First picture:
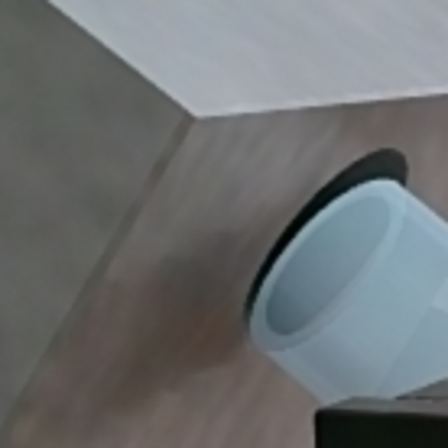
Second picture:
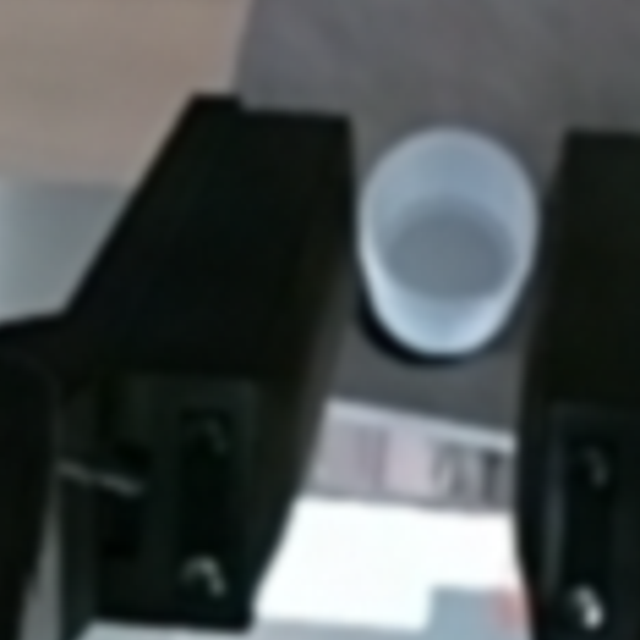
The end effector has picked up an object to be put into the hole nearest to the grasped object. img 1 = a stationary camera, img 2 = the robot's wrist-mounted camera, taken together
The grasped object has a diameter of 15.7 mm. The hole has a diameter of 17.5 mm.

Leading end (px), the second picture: (444, 272)
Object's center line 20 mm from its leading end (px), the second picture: (447, 240)
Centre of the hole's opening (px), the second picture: (427, 275)
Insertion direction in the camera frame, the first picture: [-0.74, -0.59, 0.32]
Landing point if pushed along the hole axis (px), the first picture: (311, 252)
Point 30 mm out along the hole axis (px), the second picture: (405, 222)
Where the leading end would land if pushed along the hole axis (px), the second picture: (445, 275)
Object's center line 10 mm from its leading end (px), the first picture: (427, 350)

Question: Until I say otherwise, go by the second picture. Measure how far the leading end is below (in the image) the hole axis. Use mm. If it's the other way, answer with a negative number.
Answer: 0
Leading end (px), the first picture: (328, 266)

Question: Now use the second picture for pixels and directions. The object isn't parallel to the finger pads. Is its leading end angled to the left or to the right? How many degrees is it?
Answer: Left, 4°
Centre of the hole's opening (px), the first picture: (325, 247)

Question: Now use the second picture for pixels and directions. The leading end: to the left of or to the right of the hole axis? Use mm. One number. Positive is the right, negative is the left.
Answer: +2

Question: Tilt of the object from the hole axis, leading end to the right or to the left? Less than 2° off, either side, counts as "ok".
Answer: Left
